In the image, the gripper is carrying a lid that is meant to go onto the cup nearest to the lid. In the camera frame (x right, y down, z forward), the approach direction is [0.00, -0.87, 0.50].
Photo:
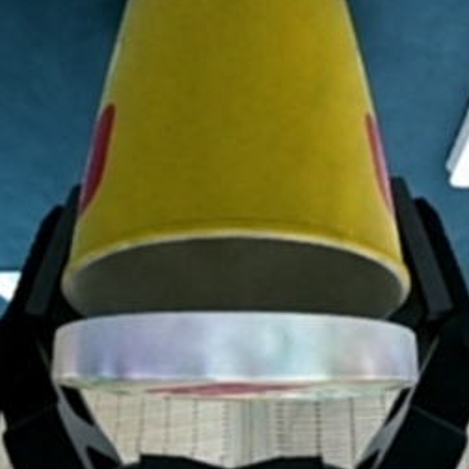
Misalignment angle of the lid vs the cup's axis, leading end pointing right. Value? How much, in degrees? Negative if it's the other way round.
0
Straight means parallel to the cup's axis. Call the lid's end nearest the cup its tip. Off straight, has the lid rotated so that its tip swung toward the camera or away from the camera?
Toward the camera
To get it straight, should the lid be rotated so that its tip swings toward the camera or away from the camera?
Away from the camera
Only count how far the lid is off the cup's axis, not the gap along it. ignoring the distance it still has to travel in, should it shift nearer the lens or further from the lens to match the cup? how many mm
nearer the lens, 5.6 mm
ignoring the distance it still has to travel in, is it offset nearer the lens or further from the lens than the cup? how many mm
further from the lens, 5.6 mm
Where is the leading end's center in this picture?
[235, 350]
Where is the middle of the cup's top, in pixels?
[235, 310]
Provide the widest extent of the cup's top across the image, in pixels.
349 px
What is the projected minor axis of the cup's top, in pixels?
115 px
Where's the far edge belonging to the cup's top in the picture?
[235, 349]
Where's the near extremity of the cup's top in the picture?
[235, 231]
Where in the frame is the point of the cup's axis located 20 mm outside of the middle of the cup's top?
[235, 413]
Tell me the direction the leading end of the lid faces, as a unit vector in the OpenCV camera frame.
[0.01, -0.90, 0.43]
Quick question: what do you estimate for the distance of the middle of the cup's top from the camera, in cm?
9.3 cm
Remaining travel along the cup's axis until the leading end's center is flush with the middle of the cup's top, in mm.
6.7 mm
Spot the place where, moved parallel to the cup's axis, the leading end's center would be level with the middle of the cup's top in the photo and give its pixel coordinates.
[235, 319]
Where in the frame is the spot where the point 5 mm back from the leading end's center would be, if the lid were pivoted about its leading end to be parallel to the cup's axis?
[235, 374]
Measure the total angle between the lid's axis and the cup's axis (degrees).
5°
